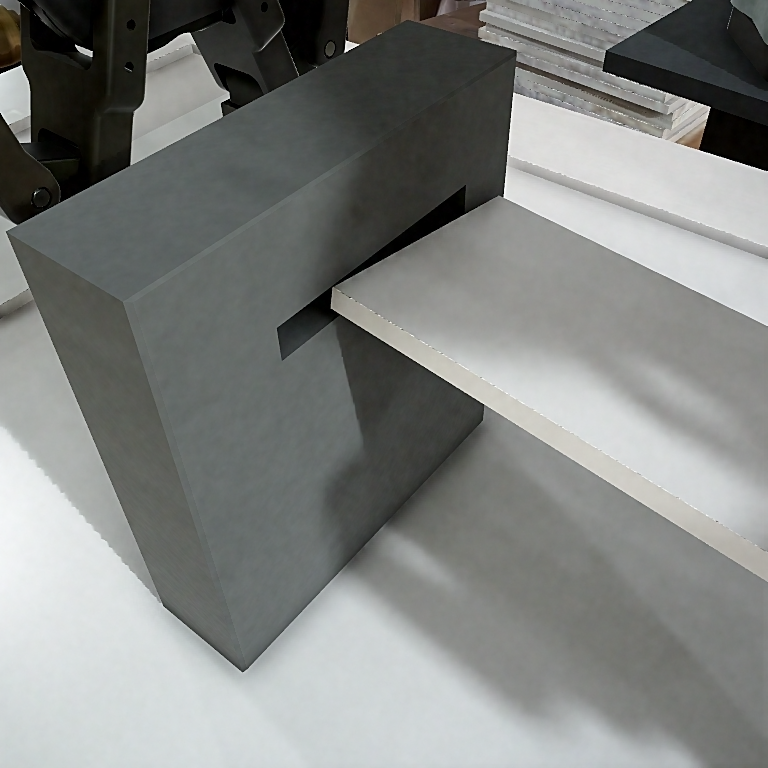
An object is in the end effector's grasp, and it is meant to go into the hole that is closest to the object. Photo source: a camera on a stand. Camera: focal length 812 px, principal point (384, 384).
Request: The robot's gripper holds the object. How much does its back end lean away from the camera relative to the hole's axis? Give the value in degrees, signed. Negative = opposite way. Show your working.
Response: If it were straight, the object would be seen about 61° from end-on
It's seen about 62° from end-on
Its back end leans 62 - 61 = 1° away from the camera, so its leading end points towards the camera
So: 1
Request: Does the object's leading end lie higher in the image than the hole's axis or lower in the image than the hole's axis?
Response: higher
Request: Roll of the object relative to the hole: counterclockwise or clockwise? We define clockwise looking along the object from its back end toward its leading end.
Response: clockwise
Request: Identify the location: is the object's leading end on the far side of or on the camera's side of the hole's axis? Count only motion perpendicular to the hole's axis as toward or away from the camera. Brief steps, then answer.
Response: Leading end at (422, 246), hole at (381, 265)
Gap along the axis ≈ 1.0 mm
Pushed straight in, it lands at (418, 244)
Its miss has a component of 25.4 px away from the camera
Scale that way ≈ 2.52 px/mm
Offset = 25.4 / 2.52 = 10.1 mm
So: far side
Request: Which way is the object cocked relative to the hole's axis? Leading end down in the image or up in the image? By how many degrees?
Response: 4° up
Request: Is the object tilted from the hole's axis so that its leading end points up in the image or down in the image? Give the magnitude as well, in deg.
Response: 4° up
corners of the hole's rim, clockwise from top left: (276, 328), (465, 184), (464, 216), (281, 361)
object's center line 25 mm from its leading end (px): (525, 302)
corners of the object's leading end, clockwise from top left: (332, 286), (498, 195), (494, 214), (330, 308)
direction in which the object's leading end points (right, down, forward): [-0.76, -0.50, 0.42]
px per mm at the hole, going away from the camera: 2.7
